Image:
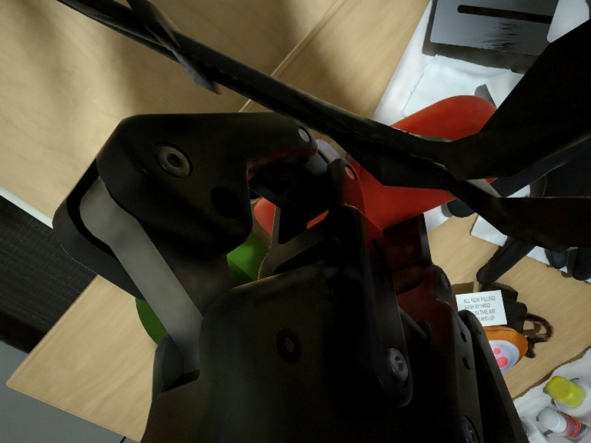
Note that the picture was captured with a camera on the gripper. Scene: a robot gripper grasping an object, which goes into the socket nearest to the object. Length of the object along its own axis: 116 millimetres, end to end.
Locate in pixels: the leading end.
(281, 228)
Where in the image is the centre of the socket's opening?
(227, 280)
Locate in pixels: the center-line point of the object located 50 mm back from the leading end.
(349, 197)
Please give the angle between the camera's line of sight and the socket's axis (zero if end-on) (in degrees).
35°
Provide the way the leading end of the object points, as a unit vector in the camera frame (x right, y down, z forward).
[-0.65, 0.30, 0.70]
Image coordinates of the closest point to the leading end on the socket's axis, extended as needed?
(258, 268)
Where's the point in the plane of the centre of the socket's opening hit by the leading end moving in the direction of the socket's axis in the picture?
(252, 243)
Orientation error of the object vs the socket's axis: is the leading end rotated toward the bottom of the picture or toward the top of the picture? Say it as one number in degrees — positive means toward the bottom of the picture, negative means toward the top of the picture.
-1
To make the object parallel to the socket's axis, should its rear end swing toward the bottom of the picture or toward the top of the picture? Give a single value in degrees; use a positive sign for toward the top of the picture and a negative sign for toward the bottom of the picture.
1
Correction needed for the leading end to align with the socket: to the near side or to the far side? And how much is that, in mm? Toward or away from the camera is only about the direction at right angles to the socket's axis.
near side, 27 mm
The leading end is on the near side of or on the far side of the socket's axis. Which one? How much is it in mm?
far side, 27 mm
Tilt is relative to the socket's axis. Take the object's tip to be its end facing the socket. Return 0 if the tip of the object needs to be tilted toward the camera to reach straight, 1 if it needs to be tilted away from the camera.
0
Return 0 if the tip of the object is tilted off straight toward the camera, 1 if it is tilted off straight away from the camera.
1
